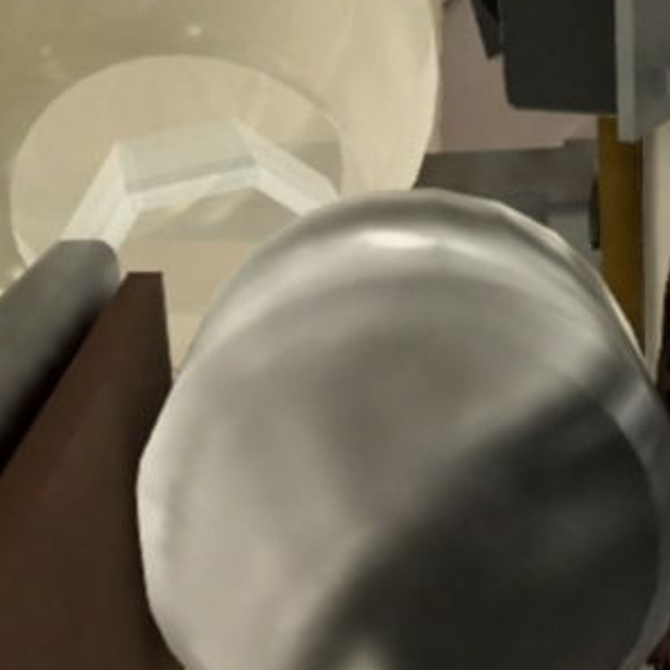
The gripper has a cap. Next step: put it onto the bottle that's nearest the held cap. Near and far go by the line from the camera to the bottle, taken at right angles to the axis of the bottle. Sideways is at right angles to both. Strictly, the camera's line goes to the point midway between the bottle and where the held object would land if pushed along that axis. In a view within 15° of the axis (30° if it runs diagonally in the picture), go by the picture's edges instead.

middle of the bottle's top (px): (231, 328)
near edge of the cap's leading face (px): (324, 203)
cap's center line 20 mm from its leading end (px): (414, 565)
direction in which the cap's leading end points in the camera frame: [-0.02, -0.47, 0.88]
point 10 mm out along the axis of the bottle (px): (249, 377)
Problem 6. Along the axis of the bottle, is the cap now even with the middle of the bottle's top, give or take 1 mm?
no
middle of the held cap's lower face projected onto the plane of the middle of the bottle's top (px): (354, 317)
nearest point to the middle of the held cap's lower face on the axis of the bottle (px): (270, 435)
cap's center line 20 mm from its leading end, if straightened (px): (503, 568)
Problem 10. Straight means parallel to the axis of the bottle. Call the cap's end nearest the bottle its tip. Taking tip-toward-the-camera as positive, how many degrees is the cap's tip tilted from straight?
-6 degrees
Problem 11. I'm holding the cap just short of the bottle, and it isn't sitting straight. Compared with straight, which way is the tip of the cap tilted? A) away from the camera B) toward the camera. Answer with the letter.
A
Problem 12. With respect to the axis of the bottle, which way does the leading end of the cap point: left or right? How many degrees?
right, 12 degrees
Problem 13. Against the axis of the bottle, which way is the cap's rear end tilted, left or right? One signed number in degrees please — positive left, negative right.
+12
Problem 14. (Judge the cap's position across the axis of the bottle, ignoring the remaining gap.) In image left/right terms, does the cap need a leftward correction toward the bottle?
Yes
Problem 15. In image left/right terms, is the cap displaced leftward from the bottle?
No
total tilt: 14 degrees
